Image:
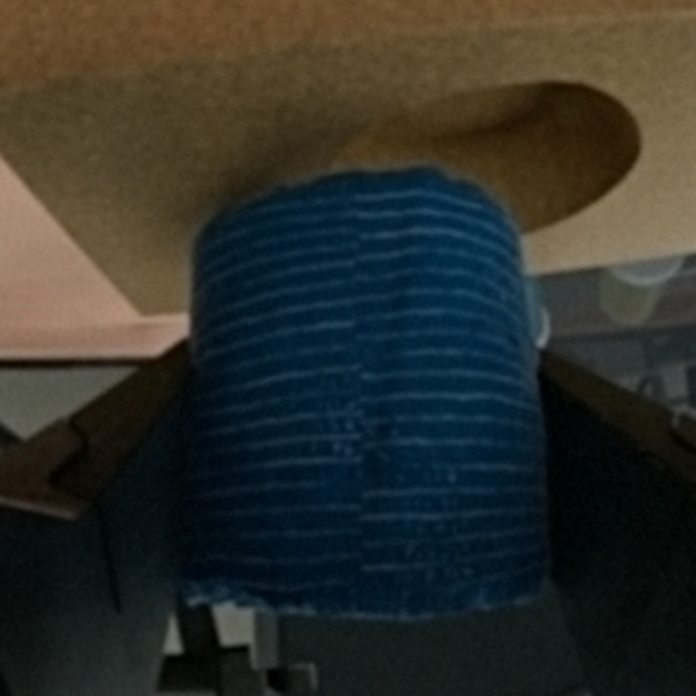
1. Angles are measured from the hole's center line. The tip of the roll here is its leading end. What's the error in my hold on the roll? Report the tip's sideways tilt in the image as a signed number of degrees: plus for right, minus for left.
4°
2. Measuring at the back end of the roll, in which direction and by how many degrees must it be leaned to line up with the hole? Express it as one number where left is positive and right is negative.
-4°
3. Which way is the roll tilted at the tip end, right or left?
Right
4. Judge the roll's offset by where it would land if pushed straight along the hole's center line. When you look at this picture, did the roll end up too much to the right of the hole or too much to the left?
left
